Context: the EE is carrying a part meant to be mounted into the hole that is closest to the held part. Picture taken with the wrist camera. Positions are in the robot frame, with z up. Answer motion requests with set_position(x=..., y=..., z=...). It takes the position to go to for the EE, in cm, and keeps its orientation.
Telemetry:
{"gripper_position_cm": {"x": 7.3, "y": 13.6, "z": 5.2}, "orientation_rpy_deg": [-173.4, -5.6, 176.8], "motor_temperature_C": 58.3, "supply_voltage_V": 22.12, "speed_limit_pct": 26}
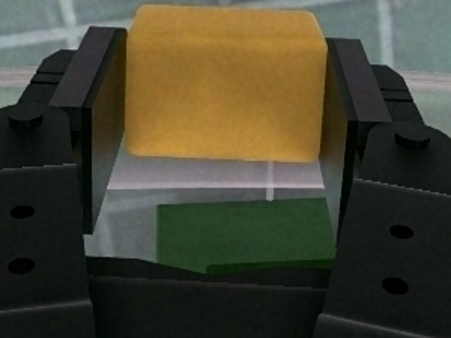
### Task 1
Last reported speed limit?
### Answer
26%
